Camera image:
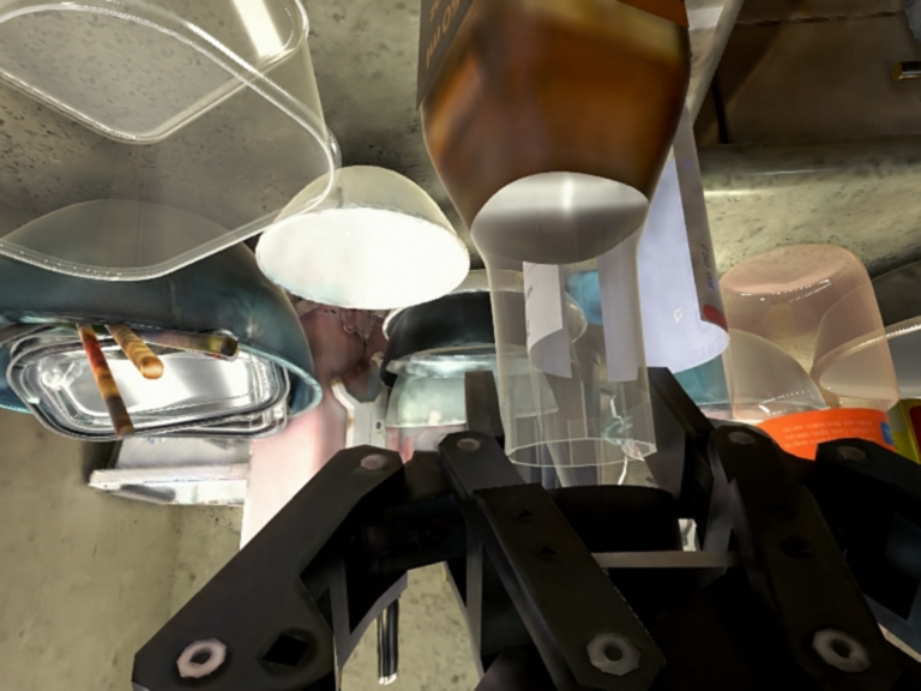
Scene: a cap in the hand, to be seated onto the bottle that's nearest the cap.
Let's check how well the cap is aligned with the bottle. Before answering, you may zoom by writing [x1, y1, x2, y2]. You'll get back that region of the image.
[430, 320, 740, 630]
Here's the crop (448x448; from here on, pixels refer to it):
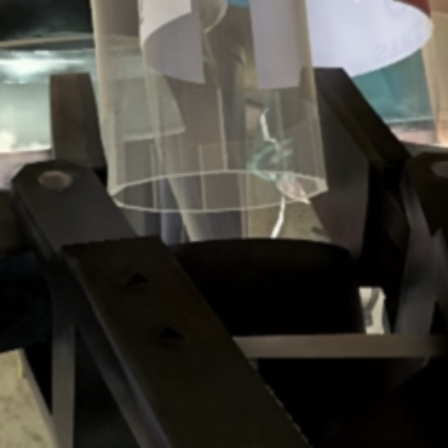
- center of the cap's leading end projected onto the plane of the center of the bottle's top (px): (214, 197)

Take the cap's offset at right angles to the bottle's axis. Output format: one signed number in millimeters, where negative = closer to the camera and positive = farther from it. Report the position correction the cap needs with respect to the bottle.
-3

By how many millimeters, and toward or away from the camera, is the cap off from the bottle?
3 mm away from the camera.
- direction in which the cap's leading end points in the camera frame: [-0.03, -0.91, 0.41]
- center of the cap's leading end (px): (219, 265)
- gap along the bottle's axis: 11 mm

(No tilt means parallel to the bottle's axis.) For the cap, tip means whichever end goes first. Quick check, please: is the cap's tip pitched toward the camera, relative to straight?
No
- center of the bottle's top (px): (213, 193)

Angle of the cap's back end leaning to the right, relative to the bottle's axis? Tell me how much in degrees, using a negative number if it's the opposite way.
+1
